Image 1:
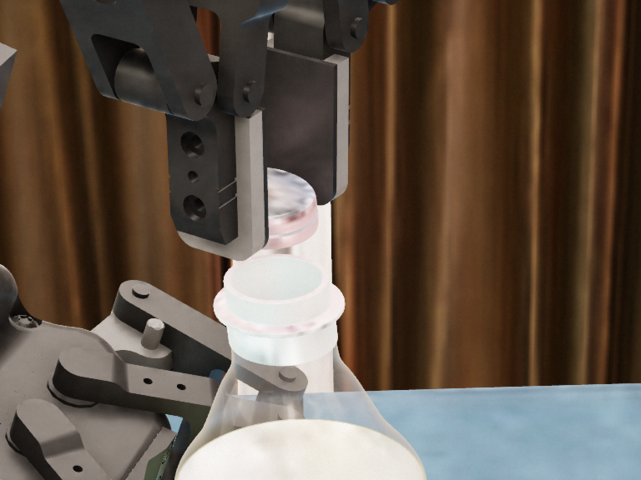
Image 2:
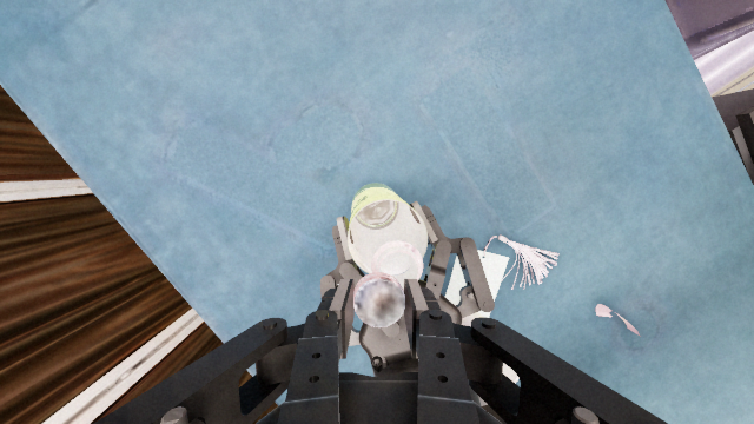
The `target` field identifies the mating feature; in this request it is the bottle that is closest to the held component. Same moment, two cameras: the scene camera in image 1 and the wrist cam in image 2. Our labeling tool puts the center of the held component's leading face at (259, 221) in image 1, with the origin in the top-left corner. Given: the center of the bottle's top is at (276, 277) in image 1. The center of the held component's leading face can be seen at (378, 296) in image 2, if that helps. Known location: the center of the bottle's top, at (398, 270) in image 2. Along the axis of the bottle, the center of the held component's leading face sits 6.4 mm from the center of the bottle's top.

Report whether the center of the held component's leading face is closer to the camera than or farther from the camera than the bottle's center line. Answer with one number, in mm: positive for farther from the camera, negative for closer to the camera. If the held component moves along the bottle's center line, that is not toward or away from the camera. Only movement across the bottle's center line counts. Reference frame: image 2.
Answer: 11.2
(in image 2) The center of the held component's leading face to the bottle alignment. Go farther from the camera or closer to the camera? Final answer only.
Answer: closer
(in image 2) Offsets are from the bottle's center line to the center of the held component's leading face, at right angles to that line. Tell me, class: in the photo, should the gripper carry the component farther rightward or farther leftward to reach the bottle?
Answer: It should carry it farther rightward.
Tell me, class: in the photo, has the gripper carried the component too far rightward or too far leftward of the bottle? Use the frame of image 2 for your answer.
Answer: It has carried it too far leftward.
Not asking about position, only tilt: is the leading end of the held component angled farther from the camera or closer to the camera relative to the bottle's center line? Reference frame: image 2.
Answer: farther
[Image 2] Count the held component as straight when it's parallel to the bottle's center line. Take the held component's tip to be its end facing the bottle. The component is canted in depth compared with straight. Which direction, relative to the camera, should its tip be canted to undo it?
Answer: Toward the camera
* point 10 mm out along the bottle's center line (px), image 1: (275, 239)
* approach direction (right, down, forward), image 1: [0.02, 0.88, 0.47]
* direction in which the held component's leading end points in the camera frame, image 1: [-0.06, 0.87, 0.49]
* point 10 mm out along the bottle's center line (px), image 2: (400, 277)
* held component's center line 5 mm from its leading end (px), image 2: (378, 300)
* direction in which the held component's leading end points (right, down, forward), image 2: [0.01, -0.08, 1.00]
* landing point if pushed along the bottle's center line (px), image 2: (378, 291)
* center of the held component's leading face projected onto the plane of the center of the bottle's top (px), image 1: (260, 244)
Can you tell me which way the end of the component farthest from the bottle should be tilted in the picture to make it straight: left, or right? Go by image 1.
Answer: Left
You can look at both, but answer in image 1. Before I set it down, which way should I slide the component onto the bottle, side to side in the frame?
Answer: Right
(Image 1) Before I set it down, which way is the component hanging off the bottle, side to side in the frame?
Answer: Left
